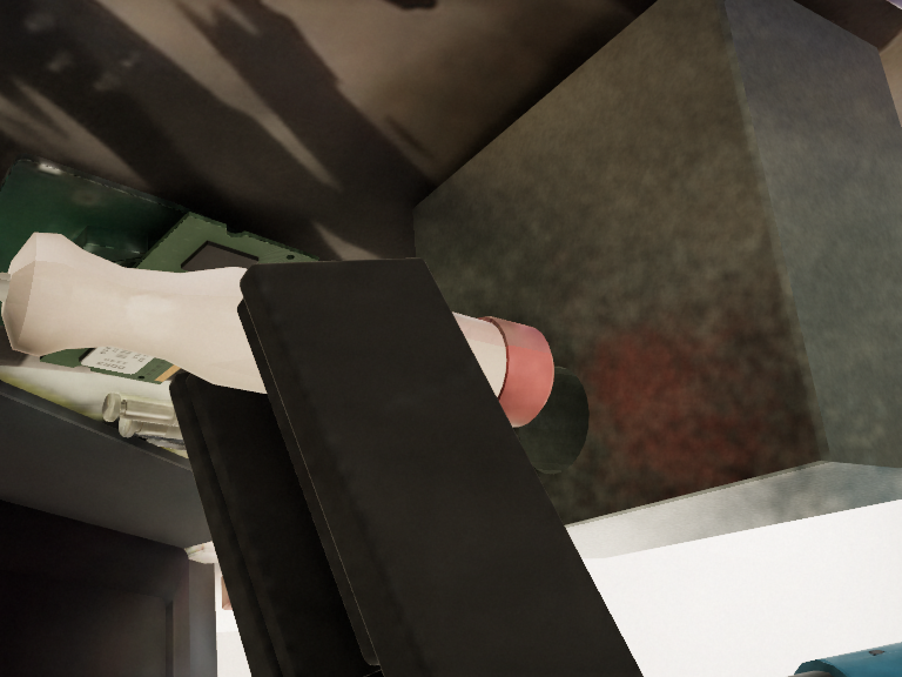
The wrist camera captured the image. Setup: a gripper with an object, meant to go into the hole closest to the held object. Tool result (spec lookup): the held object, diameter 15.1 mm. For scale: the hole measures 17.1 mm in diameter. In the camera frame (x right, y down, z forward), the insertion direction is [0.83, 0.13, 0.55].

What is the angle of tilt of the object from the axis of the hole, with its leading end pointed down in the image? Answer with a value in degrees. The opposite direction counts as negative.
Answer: 2
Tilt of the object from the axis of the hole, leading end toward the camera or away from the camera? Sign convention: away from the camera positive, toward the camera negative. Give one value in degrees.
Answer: -1
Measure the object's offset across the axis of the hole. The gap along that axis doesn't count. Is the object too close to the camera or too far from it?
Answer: Too close
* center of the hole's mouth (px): [552, 419]
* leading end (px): [527, 377]
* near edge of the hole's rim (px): [588, 425]
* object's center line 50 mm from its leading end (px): [185, 318]
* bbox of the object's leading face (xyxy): [496, 327, 560, 428]
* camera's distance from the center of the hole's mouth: 14.0 cm
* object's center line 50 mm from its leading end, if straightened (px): [185, 330]
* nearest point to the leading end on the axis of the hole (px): [493, 413]
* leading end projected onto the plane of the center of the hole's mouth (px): [586, 385]
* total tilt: 2 degrees
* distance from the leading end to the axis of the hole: 9 mm
